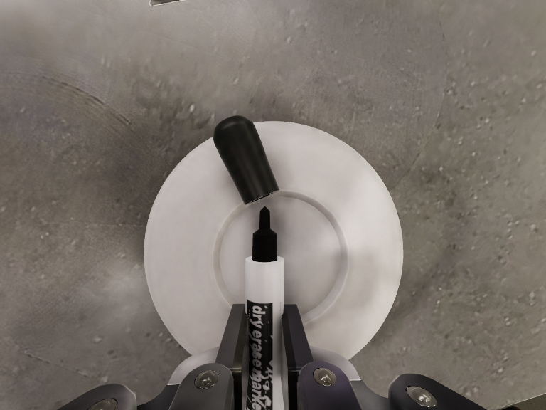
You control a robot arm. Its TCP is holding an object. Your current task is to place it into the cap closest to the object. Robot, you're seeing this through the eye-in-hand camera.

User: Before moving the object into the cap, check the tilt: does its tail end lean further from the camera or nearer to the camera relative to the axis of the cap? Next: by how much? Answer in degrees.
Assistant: 0.9° further

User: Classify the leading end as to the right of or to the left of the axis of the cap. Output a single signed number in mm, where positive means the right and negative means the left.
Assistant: 0

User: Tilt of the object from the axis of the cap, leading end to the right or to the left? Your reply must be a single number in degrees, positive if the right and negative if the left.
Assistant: 24.0

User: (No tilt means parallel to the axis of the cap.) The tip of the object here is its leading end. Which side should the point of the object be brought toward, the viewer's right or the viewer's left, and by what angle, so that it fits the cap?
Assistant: The viewer's left, 24.0°
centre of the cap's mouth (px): (262, 197)
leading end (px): (264, 205)
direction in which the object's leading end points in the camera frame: [0.00, -1.00, 0.00]
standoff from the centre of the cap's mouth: 4 mm
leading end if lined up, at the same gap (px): (265, 205)
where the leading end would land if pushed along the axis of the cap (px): (261, 197)
